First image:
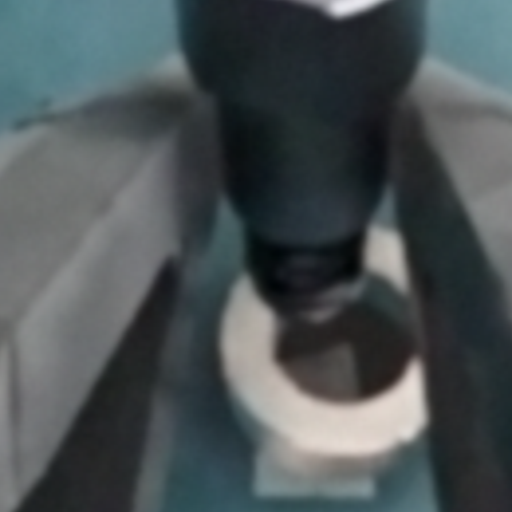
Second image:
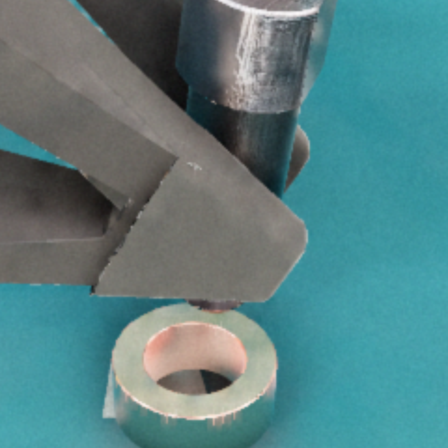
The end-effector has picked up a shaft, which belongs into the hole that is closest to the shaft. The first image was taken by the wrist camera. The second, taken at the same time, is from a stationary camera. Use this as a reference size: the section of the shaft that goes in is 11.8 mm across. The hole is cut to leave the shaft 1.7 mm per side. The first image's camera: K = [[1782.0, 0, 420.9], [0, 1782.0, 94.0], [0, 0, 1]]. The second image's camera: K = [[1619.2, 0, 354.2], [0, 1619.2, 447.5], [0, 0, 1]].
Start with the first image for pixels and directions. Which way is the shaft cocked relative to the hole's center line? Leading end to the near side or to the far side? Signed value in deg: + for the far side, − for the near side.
-6
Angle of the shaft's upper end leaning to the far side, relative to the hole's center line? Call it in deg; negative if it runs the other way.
6
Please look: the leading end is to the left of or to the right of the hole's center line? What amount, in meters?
Left, 0.0037 m
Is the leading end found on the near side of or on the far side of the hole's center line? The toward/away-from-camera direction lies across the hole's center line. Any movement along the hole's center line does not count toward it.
Far side
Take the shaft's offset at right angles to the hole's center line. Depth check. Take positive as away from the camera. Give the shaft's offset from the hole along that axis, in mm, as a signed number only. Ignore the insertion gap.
+2.1
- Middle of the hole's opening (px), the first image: [344, 334]
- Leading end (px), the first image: [307, 276]
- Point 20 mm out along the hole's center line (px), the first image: [346, 256]
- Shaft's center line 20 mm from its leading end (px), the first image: [306, 166]
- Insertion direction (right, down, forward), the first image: [-0.05, 0.48, 0.88]
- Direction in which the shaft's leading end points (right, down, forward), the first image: [-0.05, 0.57, 0.82]
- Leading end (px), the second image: [210, 291]
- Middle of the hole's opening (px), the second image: [194, 358]
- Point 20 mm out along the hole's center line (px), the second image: [195, 258]
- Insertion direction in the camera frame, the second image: [-0.08, 0.67, 0.74]
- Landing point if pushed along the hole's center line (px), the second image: [209, 341]
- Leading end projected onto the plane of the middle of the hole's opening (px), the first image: [308, 315]
